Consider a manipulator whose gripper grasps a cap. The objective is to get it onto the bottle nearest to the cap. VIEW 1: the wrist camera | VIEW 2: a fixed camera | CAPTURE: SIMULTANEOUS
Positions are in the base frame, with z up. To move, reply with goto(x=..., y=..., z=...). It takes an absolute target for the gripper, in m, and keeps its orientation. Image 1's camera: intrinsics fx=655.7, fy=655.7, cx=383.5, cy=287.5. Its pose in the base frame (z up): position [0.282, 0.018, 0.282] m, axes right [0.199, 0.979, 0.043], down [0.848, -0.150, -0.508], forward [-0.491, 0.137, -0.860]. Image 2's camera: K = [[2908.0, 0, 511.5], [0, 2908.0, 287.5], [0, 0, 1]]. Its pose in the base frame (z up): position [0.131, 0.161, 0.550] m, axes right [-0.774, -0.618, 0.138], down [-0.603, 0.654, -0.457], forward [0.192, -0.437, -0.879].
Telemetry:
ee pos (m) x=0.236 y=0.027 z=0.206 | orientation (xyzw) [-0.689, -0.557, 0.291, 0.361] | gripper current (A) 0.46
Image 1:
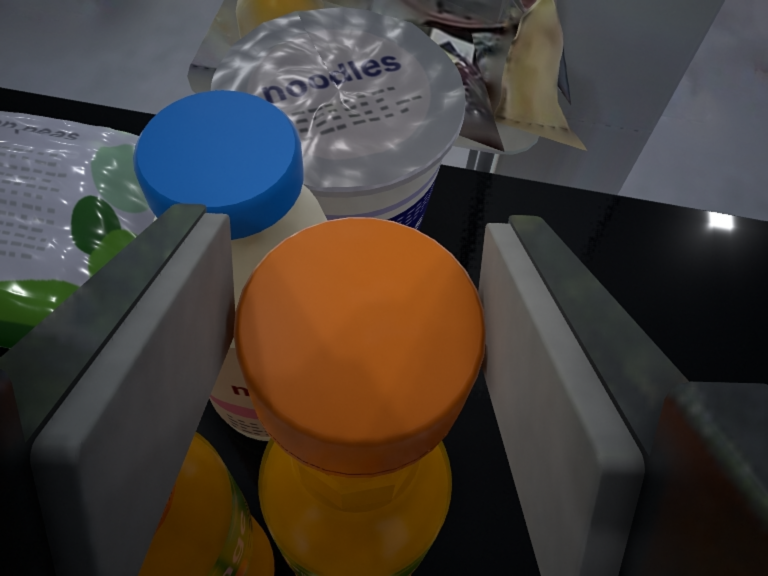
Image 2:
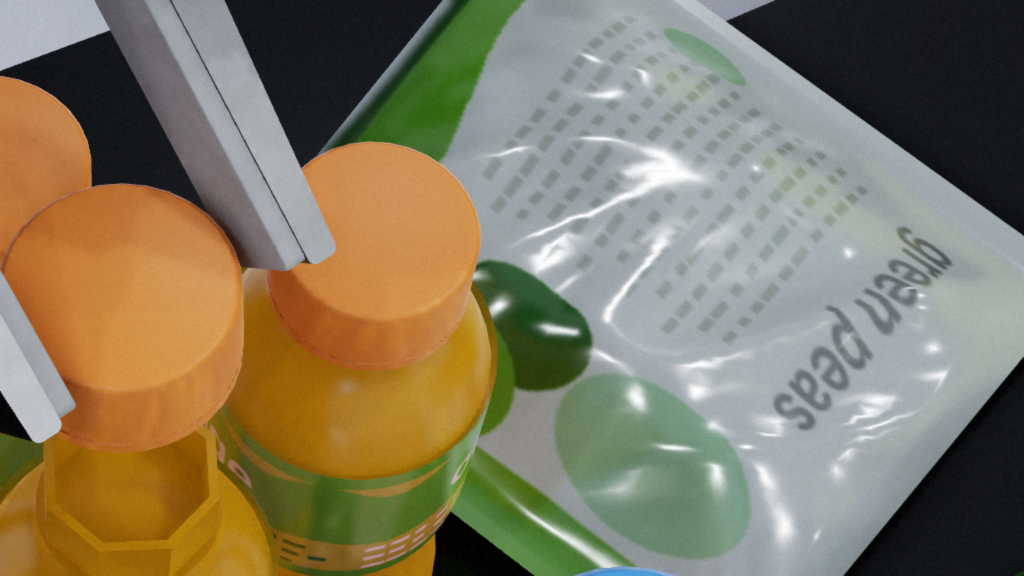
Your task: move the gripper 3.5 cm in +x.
goto(x=0.271, y=0.027, z=0.206)
